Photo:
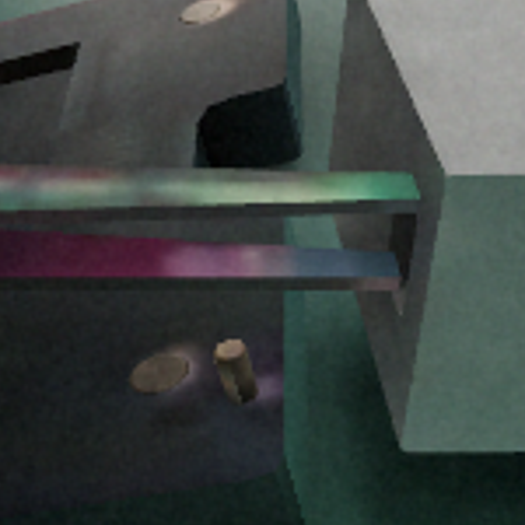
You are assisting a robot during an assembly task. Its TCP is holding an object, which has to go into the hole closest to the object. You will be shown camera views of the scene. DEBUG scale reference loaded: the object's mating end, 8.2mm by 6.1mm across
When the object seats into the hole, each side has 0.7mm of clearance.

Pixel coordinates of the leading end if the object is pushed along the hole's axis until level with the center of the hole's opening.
(420, 232)

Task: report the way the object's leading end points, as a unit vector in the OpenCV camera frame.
[1.00, 0.00, 0.03]

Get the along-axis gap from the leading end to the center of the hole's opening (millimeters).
1 mm

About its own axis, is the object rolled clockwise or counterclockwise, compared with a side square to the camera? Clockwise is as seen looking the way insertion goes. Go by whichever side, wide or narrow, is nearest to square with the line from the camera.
Clockwise

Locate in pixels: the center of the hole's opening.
(400, 244)

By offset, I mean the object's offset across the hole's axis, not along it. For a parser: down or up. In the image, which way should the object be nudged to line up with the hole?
down

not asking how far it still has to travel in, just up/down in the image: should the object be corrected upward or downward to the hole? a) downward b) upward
a

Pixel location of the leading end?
(406, 232)

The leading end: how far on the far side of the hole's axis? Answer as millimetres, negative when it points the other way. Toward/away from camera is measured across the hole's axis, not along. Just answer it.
-7

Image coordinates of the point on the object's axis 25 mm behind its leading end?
(65, 230)

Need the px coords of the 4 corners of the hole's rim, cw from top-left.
(400, 165), (418, 212), (401, 322), (384, 272)

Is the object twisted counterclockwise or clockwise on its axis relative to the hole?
Clockwise

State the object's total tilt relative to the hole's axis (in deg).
1°
